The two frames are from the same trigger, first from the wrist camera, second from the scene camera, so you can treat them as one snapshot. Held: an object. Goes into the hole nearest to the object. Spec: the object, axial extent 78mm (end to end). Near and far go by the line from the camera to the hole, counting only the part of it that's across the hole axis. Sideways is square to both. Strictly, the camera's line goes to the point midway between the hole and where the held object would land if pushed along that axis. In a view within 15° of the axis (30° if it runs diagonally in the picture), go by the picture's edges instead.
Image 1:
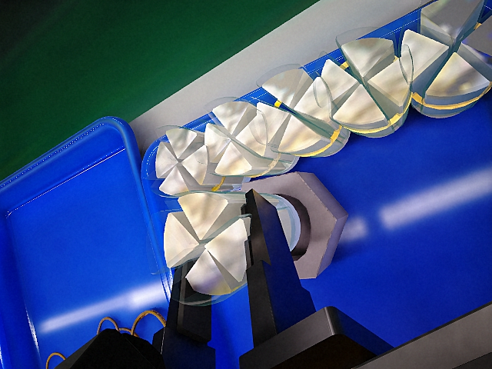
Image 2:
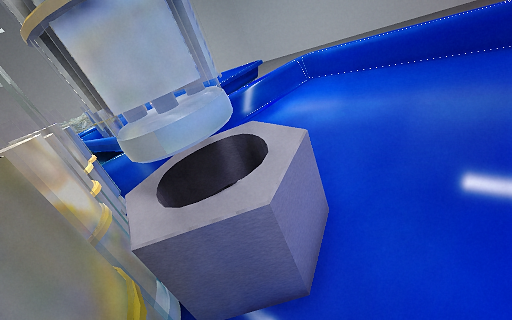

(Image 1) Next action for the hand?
Move the object 2.4 mm down in the image and 2.1 mm away from the camera. Then push it straight in.
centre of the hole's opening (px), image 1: [277, 228]
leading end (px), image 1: [270, 226]
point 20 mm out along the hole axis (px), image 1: [263, 232]
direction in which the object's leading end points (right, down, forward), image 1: [0.44, 0.00, 0.90]
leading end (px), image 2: [184, 133]
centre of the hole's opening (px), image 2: [211, 163]
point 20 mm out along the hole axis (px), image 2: [183, 113]
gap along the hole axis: 13.7 mm
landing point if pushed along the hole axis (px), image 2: [203, 166]
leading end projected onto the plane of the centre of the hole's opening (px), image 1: [278, 223]
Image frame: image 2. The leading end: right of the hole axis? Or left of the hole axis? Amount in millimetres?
3.0 mm left
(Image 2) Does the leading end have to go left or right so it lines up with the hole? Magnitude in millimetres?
3.0 mm right
